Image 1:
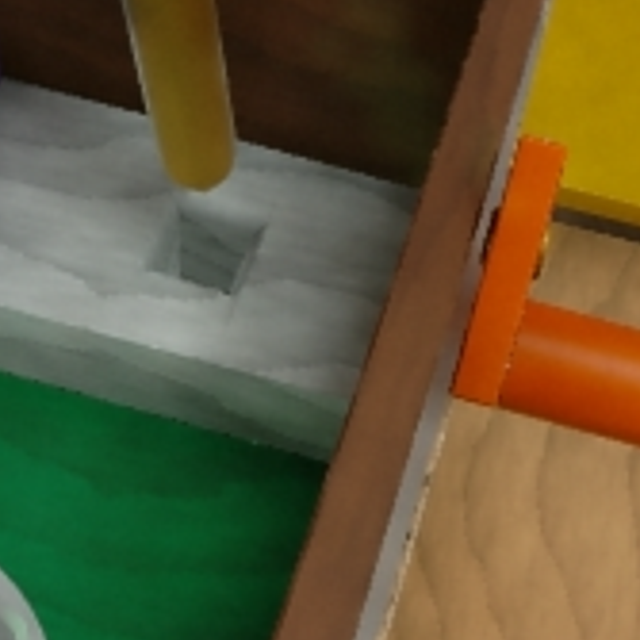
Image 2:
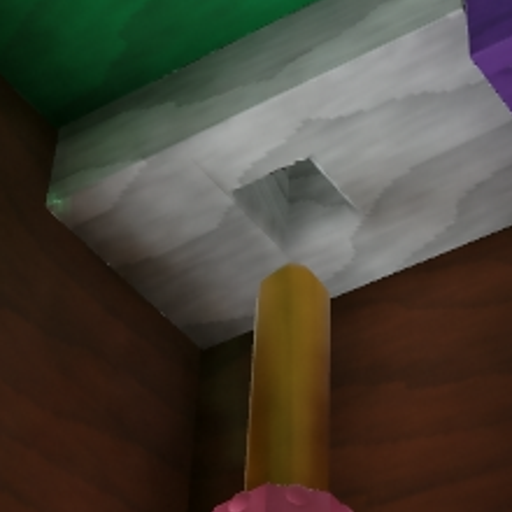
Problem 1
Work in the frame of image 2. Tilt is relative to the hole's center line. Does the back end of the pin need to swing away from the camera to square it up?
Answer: Yes
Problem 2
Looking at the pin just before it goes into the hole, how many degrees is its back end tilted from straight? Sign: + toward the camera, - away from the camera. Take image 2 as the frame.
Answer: +9°
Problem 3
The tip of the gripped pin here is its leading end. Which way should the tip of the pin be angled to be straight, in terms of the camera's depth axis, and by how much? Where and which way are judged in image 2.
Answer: Toward the camera, 9°
